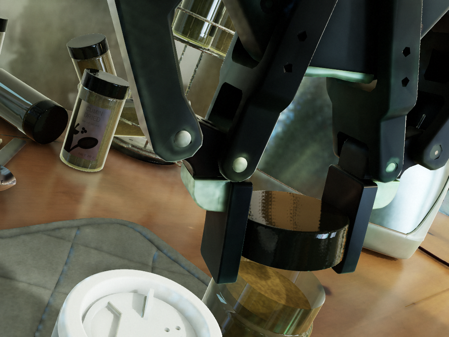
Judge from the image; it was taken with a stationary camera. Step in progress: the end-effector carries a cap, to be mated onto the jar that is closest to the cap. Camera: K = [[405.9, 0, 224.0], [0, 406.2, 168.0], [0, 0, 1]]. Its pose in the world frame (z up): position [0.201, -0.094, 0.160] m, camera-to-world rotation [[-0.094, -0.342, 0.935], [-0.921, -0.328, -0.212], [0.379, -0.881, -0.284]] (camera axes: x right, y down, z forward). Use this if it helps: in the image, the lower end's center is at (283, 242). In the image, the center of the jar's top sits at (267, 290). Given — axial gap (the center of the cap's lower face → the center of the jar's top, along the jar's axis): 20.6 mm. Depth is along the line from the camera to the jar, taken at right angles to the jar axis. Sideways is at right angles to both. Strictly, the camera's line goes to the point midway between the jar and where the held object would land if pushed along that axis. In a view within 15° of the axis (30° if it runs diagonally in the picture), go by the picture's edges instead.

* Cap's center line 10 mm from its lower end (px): (287, 217)
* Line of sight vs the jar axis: 61 degrees
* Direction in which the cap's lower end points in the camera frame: [-0.10, 0.97, 0.24]
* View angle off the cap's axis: 67 degrees
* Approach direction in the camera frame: [-0.38, 0.88, 0.28]
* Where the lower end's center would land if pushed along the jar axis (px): (261, 286)
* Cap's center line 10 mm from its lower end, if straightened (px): (294, 220)
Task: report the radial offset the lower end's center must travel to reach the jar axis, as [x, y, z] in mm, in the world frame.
[-1.4, -2.4, 0.0]
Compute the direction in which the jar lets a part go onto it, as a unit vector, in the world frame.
[0.00, 0.00, -1.00]
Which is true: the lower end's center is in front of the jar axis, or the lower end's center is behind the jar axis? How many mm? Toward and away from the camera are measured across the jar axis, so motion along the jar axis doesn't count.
0 mm
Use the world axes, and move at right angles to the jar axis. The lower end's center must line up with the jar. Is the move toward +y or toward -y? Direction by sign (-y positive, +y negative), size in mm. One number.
2
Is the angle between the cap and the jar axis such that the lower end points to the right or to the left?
Right
